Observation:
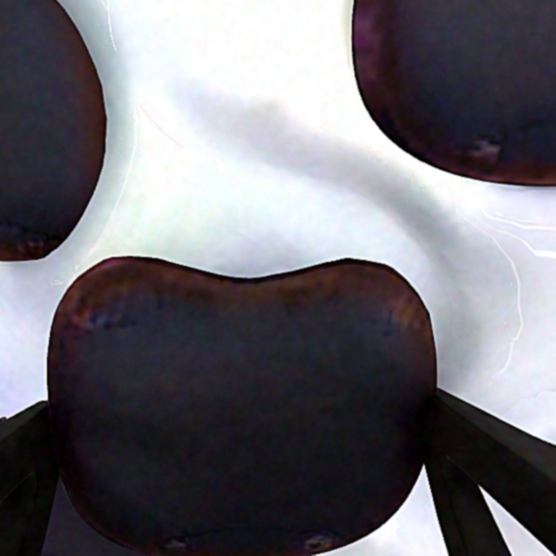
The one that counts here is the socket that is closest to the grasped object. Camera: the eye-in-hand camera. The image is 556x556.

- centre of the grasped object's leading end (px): [241, 413]
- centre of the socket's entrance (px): [311, 343]
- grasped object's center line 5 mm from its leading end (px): [241, 430]
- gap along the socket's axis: 26.4 mm
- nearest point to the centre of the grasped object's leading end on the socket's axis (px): [302, 421]
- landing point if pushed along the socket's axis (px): [260, 338]
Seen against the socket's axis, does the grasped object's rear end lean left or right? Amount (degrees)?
right, 9.8°
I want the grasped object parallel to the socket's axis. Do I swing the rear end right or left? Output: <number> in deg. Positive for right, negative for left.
-9.8
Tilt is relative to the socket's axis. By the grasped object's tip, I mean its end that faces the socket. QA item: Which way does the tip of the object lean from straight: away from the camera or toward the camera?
The tip leans 4.7° away from the camera.
